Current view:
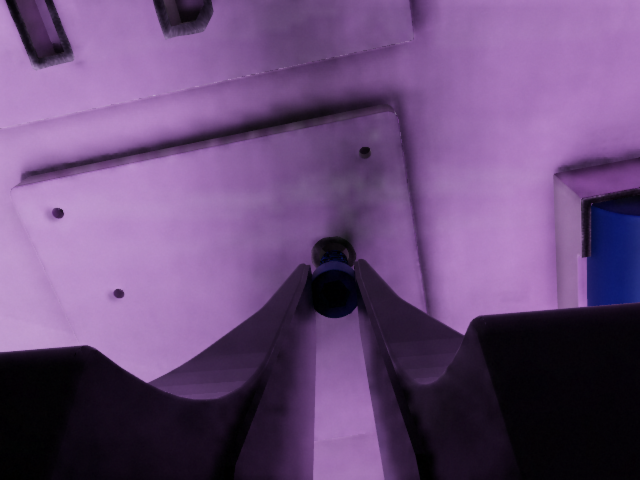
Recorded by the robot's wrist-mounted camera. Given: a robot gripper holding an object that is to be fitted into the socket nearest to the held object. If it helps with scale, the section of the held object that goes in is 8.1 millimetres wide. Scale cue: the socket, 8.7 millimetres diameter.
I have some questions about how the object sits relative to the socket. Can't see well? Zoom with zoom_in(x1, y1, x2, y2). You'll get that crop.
zoom_in(280, 200, 430, 350)
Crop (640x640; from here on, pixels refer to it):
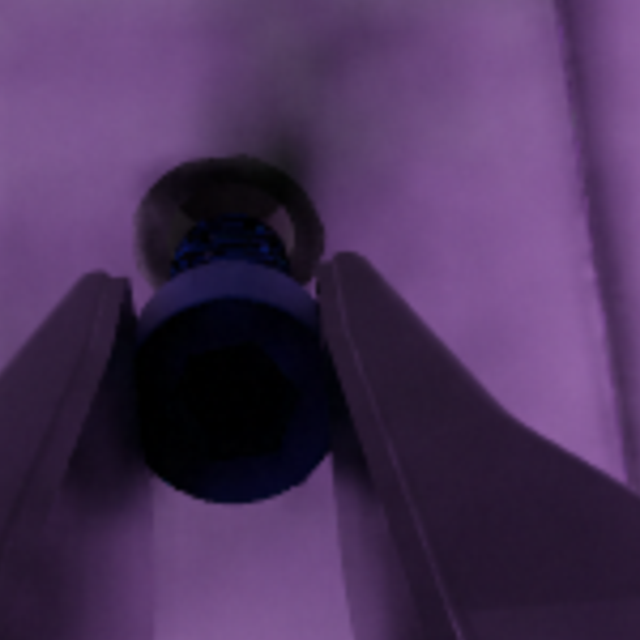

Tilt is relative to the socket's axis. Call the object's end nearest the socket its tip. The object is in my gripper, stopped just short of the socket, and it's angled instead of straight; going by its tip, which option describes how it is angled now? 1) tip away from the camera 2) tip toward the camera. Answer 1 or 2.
1

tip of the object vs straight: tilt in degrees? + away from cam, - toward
+12°

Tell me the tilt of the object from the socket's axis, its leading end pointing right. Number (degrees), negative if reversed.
0

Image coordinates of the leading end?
[231, 268]

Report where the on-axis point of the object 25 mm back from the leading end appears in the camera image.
[232, 385]

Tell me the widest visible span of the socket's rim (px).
126 px

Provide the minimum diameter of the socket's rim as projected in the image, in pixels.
111 px

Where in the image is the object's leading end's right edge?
[291, 267]

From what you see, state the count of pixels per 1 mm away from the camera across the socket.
12.8

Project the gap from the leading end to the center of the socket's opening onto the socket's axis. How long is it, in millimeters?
3.8 mm

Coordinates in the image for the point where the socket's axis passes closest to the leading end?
[231, 264]

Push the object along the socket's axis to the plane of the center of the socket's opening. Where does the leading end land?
[230, 243]

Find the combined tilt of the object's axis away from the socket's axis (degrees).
12°
